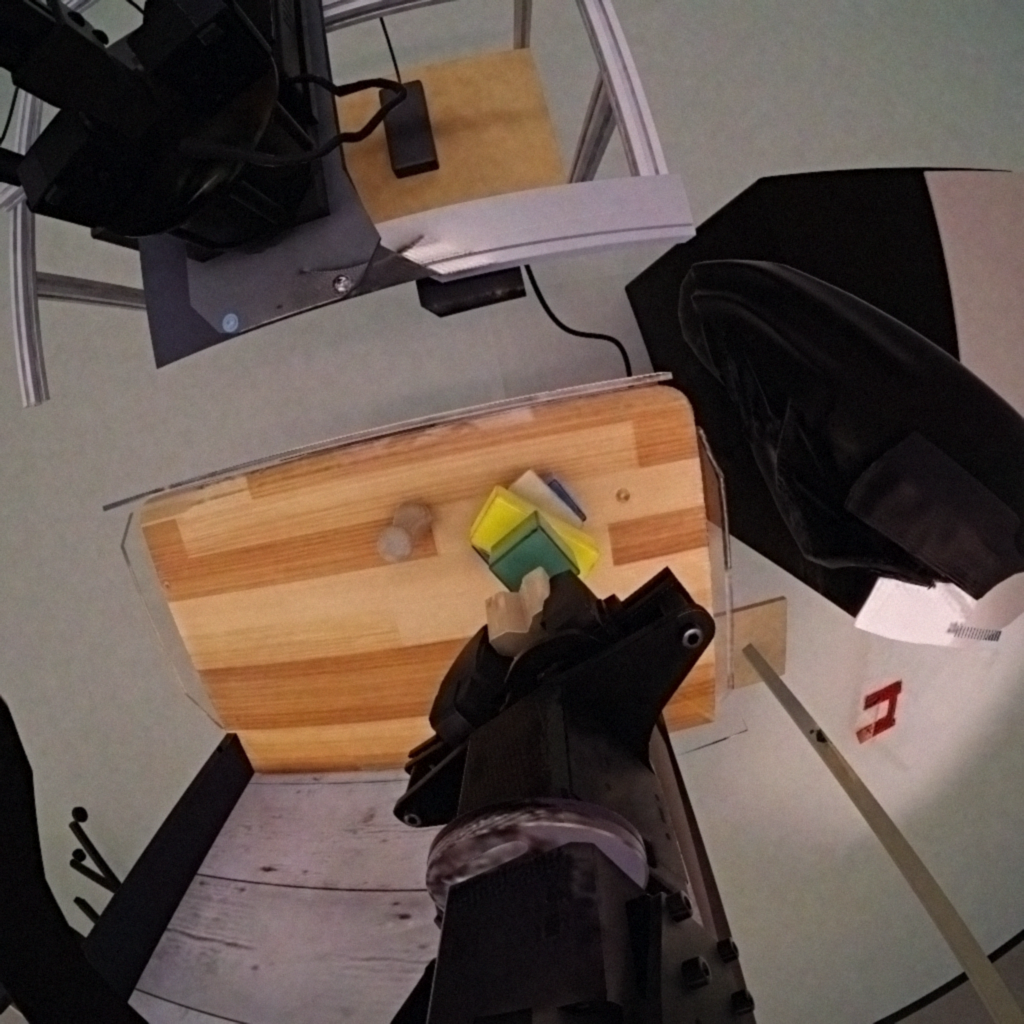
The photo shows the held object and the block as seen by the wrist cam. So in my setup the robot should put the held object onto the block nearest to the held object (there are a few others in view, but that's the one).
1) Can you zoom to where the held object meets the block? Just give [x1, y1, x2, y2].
[440, 440, 640, 640]
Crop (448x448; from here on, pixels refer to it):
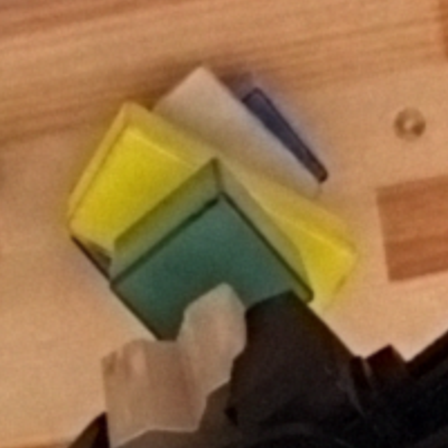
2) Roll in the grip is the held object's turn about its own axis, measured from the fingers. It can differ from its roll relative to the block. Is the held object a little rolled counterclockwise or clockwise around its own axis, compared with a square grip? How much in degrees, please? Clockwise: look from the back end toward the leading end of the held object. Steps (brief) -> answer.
Across its leading end, its midline runs from x=138, y=409 to x=265, y=334
Square in the fingers, that would run from x=144, y=416 to x=259, y=327
So it's rolled about 8° clockwise
Answer: clockwise, 8°
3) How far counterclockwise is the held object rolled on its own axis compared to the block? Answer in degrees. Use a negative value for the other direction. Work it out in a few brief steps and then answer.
Across its leading end, its midline runs from x=138, y=409 to x=265, y=334
Matched to the block, that would run from x=144, y=415 to x=259, y=327
So it's rolled about 8° clockwise
Answer: -8
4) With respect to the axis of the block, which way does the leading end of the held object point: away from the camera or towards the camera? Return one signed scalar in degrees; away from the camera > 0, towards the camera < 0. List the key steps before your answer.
Leading end at x=201, y=372
20 mm back along its center line: x=218, y=444
If it were straight, that would be at x=205, y=428
The difference has a component of 18.9 px away from the camera
At about 5.92 px/mm, that's 18.9 / 5.92 = 3.2 mm
Its back end leans asin(3.2 / 20) = 9° that way, so its leading end points towards the camera
Answer: -9
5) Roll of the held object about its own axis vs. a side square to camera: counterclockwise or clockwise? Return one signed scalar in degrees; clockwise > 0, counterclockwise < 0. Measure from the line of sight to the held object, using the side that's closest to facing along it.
-21
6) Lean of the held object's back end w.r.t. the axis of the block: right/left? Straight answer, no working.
right
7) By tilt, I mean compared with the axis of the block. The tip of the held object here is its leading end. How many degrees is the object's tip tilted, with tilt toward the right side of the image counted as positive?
-5°
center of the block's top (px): x=212, y=293
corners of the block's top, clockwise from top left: x=105, y=287, x=223, y=190, x=318, y=298, x=202, y=390
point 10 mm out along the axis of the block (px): x=215, y=312
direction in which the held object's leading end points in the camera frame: [-0.10, -0.38, 0.92]
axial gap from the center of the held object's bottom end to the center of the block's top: 36.7 mm
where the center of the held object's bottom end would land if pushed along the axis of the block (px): x=194, y=294
